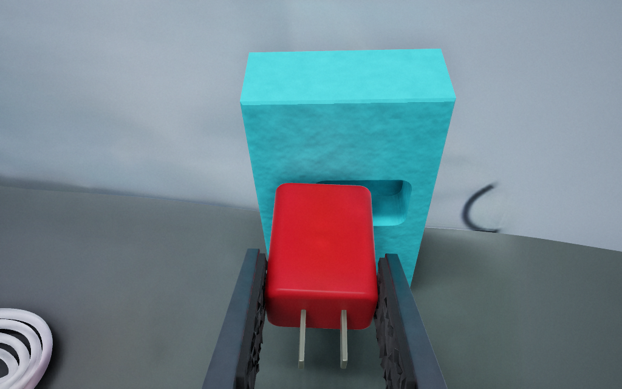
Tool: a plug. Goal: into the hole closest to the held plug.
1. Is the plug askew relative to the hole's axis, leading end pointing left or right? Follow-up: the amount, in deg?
Right, 1°
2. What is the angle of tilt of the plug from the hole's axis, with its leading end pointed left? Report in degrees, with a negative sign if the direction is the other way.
-1
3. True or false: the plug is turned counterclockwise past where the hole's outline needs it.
False
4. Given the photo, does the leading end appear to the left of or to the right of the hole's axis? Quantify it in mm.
Left, 14.9 mm
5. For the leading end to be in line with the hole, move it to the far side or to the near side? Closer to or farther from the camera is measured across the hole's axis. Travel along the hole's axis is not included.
Far side
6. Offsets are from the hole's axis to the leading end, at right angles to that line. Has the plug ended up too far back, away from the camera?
No
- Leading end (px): [322, 203]
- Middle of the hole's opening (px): [360, 204]
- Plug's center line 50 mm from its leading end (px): [319, 323]
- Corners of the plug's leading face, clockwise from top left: [275, 180], [372, 183], [364, 225], [278, 221]
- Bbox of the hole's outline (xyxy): [311, 179, 413, 226]
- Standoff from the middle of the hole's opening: 1.9 mm
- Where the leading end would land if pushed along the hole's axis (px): [322, 200]
